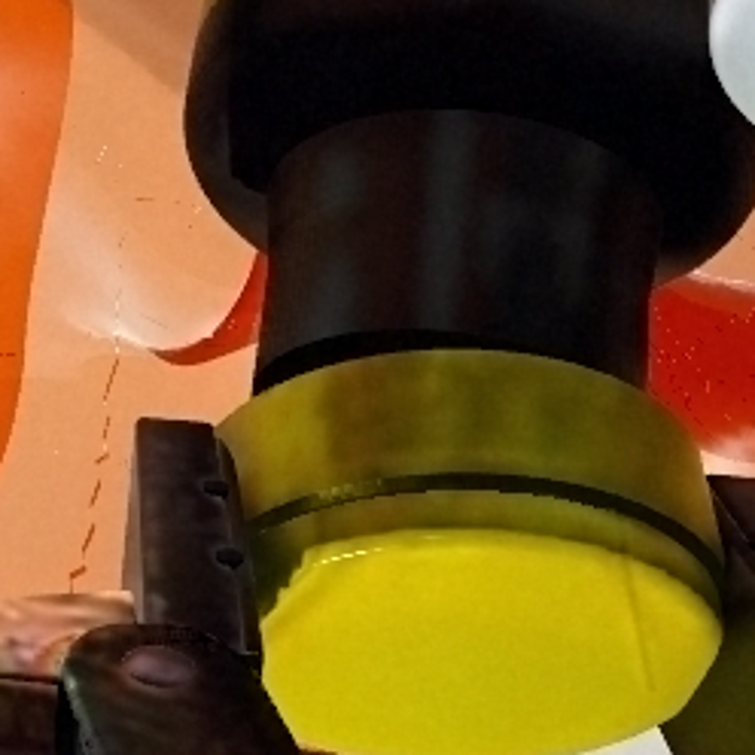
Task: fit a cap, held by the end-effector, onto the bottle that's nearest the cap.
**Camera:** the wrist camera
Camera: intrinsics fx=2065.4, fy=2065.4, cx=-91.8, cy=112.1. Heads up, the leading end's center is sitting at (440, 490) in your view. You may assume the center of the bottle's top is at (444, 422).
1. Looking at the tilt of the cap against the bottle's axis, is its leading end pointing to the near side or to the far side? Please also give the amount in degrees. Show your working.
If it were straight, the cap would be seen about 66° from end-on
It's seen about 59° from end-on
Its tail end leans 66 - 59 = 7° to the near side, so its leading end points to the far side
Answer: far side, 7°
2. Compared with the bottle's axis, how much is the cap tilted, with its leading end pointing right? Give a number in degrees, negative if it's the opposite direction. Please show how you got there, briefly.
Leading end at (440, 490)
10 mm back along its center line: (450, 604)
If it were straight, that would be at (431, 609)
The difference has a component of 18.6 px right
At about 13.49 px/mm, that's 18.6 / 13.49 = 1.4 mm
Its tail end leans asin(1.4 / 10) = 8° that way, so its leading end points left
Answer: -8
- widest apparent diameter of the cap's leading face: 513 px
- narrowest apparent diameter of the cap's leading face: 258 px
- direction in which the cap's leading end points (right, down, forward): [0.09, -0.76, 0.65]
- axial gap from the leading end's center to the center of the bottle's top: 6.1 mm
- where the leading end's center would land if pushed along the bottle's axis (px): (446, 421)
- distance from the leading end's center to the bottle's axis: 0.2 mm
